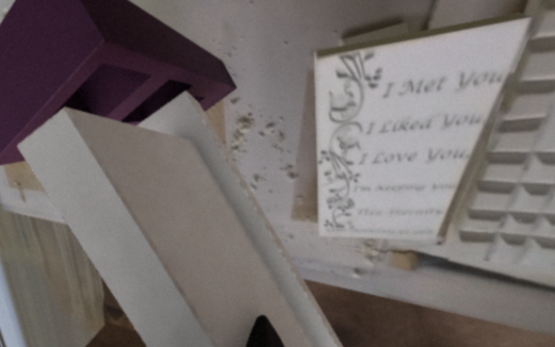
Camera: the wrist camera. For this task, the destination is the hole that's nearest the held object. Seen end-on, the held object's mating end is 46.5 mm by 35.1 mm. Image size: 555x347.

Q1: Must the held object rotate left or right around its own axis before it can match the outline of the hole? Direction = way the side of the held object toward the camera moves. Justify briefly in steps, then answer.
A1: Across its leading end, its midline runs from (142, 131) to (192, 96)
Matched to the hole, that would run from (146, 131) to (190, 94)
So it's rolled about 12° right
Answer: Left
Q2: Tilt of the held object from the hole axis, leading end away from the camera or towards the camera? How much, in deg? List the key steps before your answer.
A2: If it were straight, the held object would be seen about 76° from end-on
It's seen about 71° from end-on
Its tail end leans 76 - 71 = 5° towards the camera, so its leading end points away from the camera
Answer: 5° away
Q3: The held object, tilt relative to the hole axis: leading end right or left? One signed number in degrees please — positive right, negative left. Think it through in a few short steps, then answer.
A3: Leading end at (167, 114)
50 mm back along its center line: (201, 171)
If it were straight, that would be at (202, 171)
The difference has a component of 0.3 px left
At about 1.3 px/mm, that's 0.3 / 1.3 = 0.2 mm
Its tail end leans asin(0.2 / 50) = 0° that way
Answer: 0
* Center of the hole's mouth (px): (157, 103)
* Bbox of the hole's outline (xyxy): [118, 79, 193, 122]
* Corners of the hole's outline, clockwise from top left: (118, 122), (169, 79), (193, 85), (148, 120)
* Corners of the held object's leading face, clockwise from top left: (131, 128), (185, 89), (198, 101), (152, 133)
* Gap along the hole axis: 9.9 mm
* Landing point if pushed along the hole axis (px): (159, 102)
